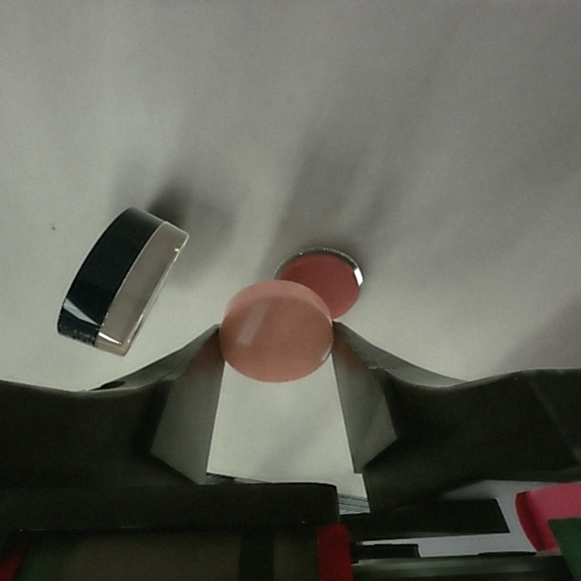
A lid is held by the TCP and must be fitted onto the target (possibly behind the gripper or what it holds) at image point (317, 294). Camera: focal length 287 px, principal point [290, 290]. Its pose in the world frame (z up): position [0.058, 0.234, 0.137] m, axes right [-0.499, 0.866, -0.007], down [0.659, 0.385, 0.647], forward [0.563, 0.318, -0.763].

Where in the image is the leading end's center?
[276, 326]
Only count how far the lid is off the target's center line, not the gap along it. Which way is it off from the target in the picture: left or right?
Left
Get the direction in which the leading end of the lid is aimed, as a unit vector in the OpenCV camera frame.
[-0.03, -0.53, 0.85]
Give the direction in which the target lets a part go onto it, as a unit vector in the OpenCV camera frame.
[0.01, -0.65, 0.76]
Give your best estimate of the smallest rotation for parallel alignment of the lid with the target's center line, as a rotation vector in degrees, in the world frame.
[-2, 8, 0]
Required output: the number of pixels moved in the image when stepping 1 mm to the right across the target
1.7
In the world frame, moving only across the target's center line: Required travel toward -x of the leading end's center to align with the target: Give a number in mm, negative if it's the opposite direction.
+10.7
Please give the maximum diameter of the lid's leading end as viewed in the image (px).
109 px
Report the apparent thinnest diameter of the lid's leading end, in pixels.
85 px
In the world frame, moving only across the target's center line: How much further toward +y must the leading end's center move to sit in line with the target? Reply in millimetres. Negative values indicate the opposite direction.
+20.1
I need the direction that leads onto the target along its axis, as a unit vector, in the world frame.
[0.00, 0.00, -1.00]
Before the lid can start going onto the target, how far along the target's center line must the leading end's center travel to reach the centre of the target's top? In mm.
26.1 mm
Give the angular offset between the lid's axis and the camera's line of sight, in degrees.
39 degrees
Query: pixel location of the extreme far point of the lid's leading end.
[279, 365]
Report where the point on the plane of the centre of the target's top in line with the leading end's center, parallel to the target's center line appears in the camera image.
[278, 293]
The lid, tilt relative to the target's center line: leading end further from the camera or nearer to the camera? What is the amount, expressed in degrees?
Further, 8 degrees
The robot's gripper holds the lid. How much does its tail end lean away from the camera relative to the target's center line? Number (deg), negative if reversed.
-8
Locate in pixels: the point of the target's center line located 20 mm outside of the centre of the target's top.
[320, 319]
